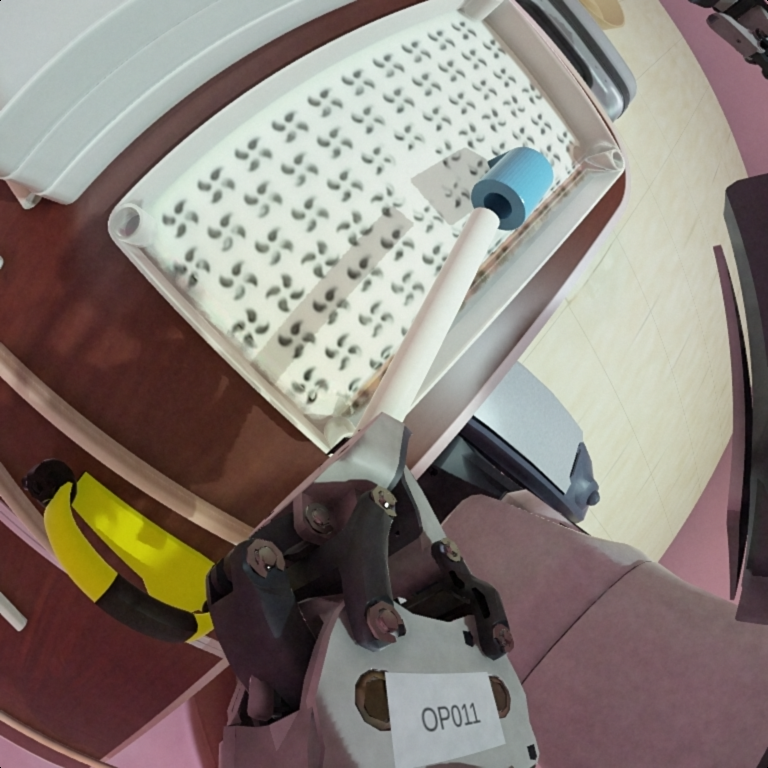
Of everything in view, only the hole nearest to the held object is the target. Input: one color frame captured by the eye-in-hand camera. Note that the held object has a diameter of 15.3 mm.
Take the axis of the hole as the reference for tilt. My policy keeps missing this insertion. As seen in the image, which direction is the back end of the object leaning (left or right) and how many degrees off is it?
Right, 10.1 degrees
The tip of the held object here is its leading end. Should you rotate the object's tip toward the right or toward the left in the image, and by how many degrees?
Toward the right, 10.1°
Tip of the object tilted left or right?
Left
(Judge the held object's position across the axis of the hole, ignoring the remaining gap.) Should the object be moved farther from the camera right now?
Yes
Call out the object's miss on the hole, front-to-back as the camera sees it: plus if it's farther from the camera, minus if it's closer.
-4 mm
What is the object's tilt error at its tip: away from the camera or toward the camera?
The tip is off by 3.3° toward the camera.
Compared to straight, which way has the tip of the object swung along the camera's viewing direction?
Toward the camera
